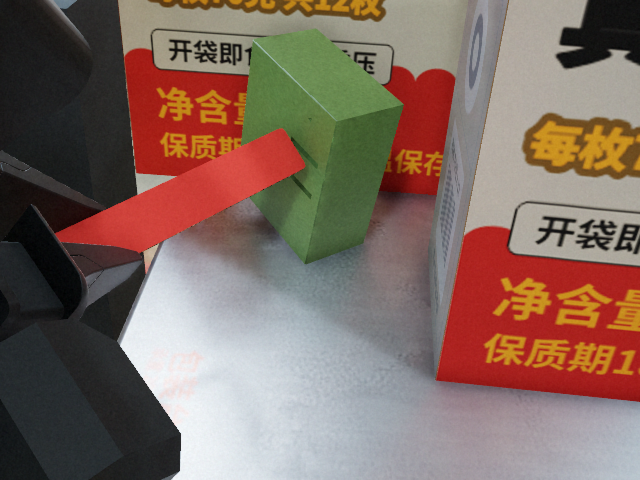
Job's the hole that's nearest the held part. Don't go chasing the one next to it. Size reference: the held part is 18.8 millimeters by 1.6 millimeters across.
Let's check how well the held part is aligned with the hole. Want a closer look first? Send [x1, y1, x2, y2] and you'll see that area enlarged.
[150, 70, 370, 290]
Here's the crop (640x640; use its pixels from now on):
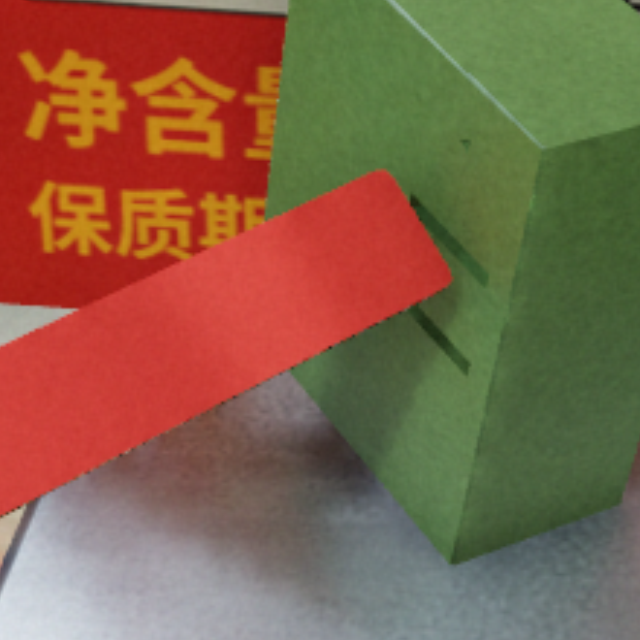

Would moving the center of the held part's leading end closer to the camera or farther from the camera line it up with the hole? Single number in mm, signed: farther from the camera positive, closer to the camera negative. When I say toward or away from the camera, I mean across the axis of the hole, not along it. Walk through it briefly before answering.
Leading end at (419, 225), hole at (448, 240)
Gap along the axis ≈ 4.1 mm
Pushed straight in, it lands at (443, 219)
Its miss has a component of 1.3 px closer to the camera
Scale that way ≈ 3.72 px/mm
Offset = 1.3 / 3.72 = 0.3 mm
So: 0.3

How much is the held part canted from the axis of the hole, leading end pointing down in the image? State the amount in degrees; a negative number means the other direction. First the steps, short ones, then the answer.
Leading end at (419, 225)
50 mm back along its center line: (113, 375)
If it were straight, that would be at (89, 313)
The difference has a component of 66.5 px down in the image
At about 7.97 px/mm, that's 66.5 / 7.97 = 8.3 mm
Its back end leans asin(8.3 / 50) = 10° that way, so its leading end points up in the image
So: -10

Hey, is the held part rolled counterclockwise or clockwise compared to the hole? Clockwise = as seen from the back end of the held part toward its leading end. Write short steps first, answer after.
Across its leading end, its midline runs from (384, 168) to (454, 282)
Matched to the hole, that would run from (377, 190) to (462, 261)
So it's rolled about 31° clockwise
So: clockwise

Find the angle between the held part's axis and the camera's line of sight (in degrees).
60 degrees

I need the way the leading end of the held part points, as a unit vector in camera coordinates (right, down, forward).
[0.76, -0.44, 0.48]

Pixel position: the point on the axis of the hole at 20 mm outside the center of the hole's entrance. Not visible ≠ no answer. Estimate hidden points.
(325, 273)
